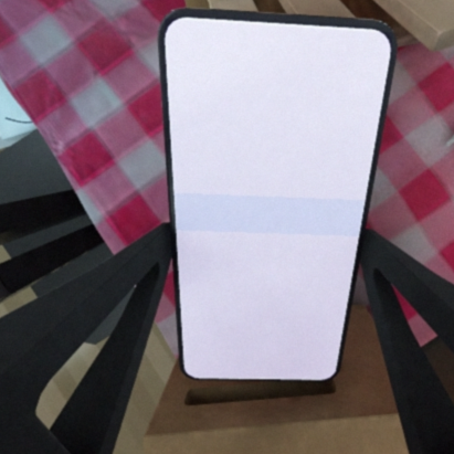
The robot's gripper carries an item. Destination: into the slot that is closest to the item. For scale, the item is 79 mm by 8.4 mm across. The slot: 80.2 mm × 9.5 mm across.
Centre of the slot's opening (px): (260, 391)
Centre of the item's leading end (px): (260, 374)
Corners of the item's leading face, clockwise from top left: (193, 364), (326, 366), (329, 383), (188, 381)
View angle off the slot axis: 46°
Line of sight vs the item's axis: 33°
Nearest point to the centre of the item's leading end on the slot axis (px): (258, 362)
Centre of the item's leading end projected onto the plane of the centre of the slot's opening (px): (262, 404)
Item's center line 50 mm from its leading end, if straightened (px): (253, 276)
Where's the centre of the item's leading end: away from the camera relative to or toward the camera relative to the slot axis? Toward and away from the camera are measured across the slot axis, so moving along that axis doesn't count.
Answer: Toward
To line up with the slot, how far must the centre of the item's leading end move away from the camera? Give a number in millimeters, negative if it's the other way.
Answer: +7.3
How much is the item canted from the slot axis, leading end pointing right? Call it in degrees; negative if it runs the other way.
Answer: -5
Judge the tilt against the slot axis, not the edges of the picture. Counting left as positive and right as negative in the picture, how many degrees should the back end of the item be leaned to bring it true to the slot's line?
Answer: 5°
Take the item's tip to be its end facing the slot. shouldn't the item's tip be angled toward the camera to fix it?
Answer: yes
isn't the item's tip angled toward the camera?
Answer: no
